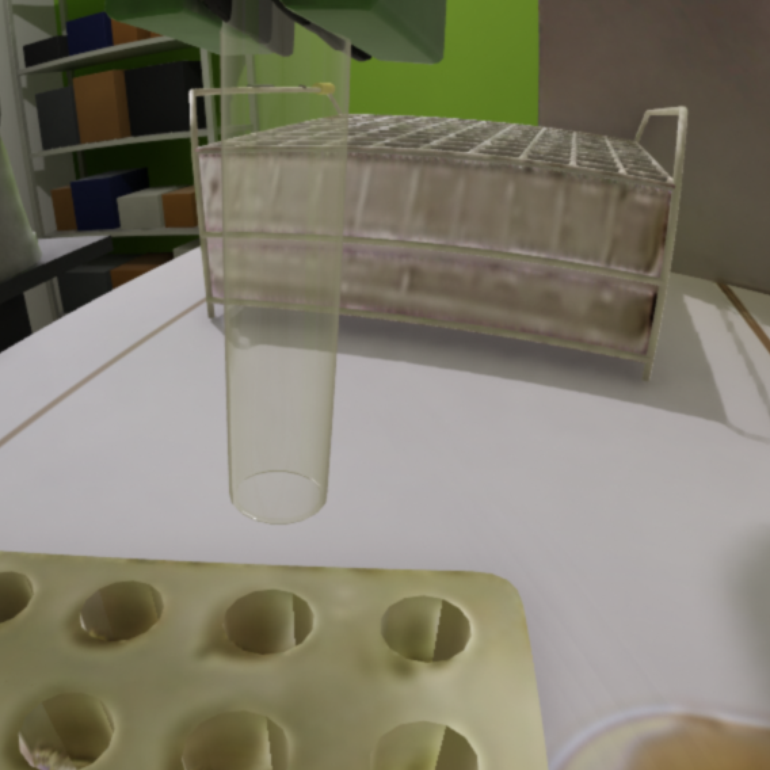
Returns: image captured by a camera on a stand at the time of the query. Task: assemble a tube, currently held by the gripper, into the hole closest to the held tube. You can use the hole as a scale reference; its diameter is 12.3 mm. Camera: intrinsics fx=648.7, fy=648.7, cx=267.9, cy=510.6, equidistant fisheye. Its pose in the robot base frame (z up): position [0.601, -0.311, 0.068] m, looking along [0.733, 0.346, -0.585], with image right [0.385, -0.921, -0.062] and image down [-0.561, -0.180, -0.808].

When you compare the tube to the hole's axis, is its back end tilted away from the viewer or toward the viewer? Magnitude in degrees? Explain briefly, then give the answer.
If it were straight, the tube would be seen about 55° from end-on
It's seen about 55° from end-on
Its back end leans 55 - 55 = 0°
Answer: 0°

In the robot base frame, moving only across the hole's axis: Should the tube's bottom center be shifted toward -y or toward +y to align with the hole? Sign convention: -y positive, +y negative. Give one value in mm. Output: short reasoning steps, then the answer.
Move to the right ≈ -2.4 mm, along [0.43, -0.91, 0.00]
Move away from the viewer ≈ -0.6 mm, along [0.91, 0.43, 0.00]
y: -2.4 × -0.91 + -0.6 × 0.43 = 1.9 mm
Answer: -1.9

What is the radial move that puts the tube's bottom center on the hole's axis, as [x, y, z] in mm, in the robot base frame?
[-1.5, 1.9, 0.0]

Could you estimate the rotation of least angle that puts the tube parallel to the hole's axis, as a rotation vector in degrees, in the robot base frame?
[-4, -1, 0]

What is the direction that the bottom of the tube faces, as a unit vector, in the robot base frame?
[-0.01, 0.07, -1.00]

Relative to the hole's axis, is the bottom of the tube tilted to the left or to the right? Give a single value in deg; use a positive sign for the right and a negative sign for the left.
-4

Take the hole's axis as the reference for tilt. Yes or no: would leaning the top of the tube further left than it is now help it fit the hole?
yes
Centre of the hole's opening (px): (268, 620)
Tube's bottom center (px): (278, 496)
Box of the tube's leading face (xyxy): [229, 470, 327, 526]
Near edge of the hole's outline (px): (270, 654)
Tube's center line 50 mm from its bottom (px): (286, 29)
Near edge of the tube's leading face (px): (281, 526)
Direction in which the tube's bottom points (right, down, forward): [-0.01, 0.80, 0.60]
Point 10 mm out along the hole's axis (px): (263, 564)
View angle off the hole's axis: 45°
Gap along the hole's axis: 19.6 mm
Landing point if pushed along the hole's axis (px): (285, 615)
